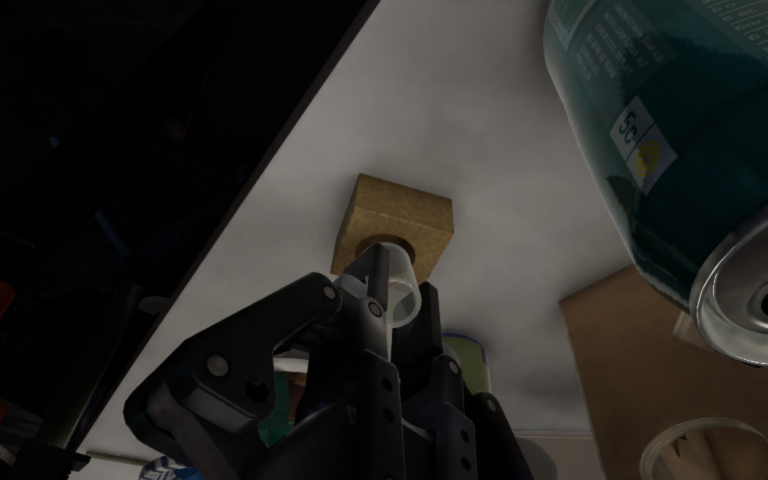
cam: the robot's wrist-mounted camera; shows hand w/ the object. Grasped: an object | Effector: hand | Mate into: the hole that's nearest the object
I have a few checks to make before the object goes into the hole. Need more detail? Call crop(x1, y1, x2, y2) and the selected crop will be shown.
crop(300, 180, 470, 350)
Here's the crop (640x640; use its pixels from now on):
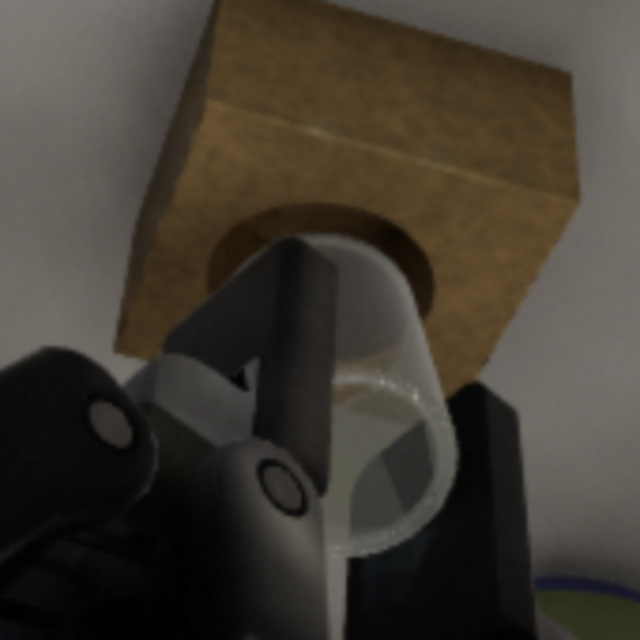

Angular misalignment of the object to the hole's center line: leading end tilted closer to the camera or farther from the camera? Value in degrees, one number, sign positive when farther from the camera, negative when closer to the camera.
21

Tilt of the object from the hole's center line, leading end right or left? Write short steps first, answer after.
Leading end at (315,325)
30 mm back along its center line: (347,458)
If it were straight, that would be at (300,533)
The difference has a component of 40.6 px right
At about 9.54 px/mm, that's 40.6 / 9.54 = 4.3 mm
Its back end leans asin(4.3 / 30) = 8° that way, so its leading end points left
Answer: Left
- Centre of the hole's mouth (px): (320,285)
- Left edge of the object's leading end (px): (213,325)
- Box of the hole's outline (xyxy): [205, 202, 434, 362]
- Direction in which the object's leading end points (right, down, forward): [-0.11, -0.41, 0.91]
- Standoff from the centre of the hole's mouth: 8.1 mm
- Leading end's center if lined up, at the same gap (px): (316,335)
